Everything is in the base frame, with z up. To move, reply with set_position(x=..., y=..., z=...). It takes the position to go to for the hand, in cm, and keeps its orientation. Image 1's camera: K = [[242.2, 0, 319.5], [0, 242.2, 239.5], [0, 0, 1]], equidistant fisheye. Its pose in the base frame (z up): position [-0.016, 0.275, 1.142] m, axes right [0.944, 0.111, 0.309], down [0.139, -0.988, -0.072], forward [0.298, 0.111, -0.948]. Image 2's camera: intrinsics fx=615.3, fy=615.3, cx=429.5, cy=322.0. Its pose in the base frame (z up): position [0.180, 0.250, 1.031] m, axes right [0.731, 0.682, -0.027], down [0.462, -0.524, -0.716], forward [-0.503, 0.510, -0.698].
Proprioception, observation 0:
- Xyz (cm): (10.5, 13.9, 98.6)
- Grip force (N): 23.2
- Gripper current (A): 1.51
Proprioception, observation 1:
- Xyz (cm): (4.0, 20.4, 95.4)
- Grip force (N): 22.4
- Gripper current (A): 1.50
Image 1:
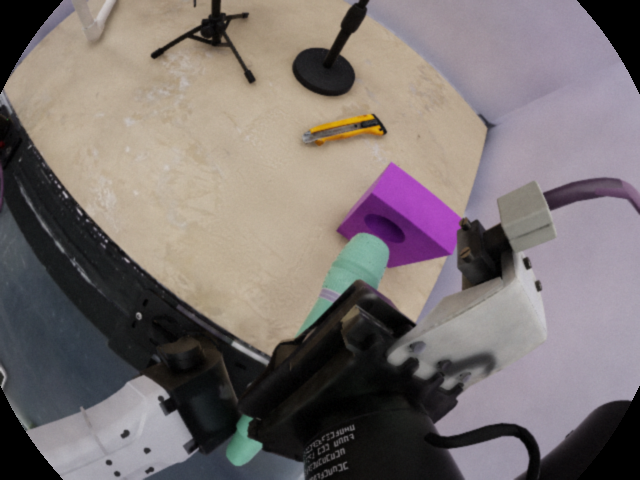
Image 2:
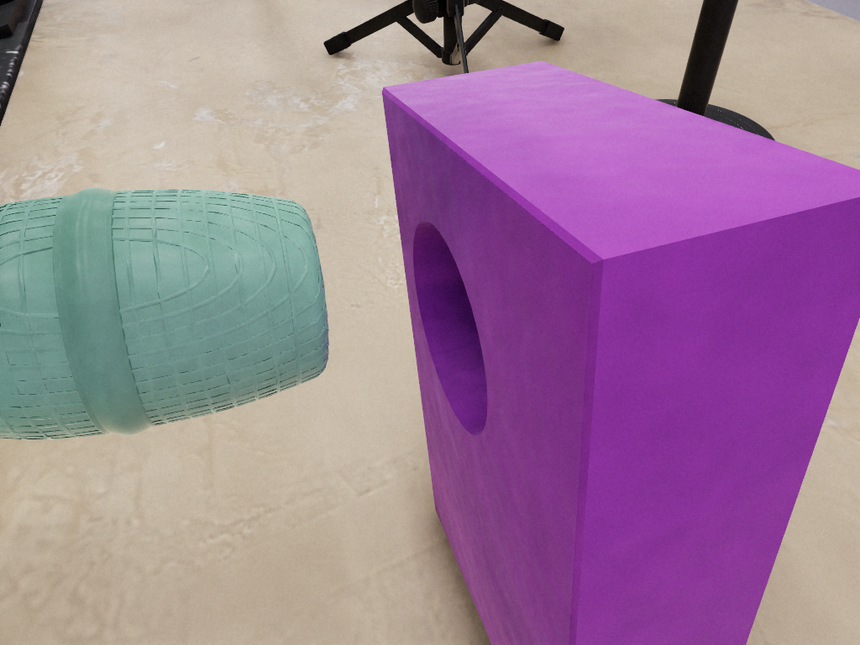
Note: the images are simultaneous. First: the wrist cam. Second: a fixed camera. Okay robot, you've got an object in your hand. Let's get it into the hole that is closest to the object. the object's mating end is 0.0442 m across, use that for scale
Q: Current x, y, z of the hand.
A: (4.0, 20.4, 95.4)
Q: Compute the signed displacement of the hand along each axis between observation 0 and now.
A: (-6.5, 6.5, -3.2)
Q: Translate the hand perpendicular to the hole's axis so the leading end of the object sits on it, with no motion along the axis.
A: set_position(x=4.7, y=20.0, z=94.2)
